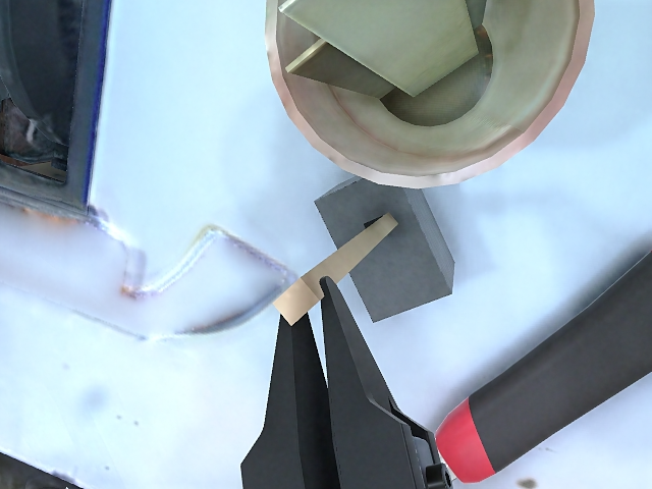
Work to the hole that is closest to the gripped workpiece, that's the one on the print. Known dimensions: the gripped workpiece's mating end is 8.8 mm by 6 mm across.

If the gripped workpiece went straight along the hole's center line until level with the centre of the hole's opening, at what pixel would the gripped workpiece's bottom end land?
(386, 223)
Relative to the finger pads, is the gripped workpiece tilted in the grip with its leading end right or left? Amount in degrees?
0 deg
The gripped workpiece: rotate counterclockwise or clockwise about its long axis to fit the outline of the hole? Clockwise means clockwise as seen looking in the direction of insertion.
Clockwise
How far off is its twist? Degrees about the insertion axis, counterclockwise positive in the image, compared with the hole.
+19
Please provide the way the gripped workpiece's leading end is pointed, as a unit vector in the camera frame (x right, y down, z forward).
[0.27, -0.17, 0.95]
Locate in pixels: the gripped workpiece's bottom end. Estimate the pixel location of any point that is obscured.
(385, 224)
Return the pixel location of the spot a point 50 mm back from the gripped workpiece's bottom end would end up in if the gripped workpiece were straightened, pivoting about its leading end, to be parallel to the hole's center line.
(362, 261)
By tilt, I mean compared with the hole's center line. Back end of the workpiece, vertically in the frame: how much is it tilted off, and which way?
5°, up
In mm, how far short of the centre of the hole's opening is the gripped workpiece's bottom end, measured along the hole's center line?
2.1 mm
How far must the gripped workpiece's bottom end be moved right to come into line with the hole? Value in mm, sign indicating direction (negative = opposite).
-3.6
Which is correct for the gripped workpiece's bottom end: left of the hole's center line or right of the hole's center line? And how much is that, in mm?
Right, 3.6 mm
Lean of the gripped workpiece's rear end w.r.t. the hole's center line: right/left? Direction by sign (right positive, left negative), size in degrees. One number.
-1
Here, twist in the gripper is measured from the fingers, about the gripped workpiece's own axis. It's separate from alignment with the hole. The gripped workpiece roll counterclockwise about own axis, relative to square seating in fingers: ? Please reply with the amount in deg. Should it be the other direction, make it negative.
21
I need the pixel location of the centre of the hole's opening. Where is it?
(377, 227)
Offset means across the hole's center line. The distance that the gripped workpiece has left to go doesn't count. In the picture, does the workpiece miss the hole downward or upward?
It misses upward in the picture.
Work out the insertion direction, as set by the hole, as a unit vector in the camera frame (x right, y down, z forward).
[0.24, -0.26, 0.94]
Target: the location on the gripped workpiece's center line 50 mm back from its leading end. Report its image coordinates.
(359, 247)
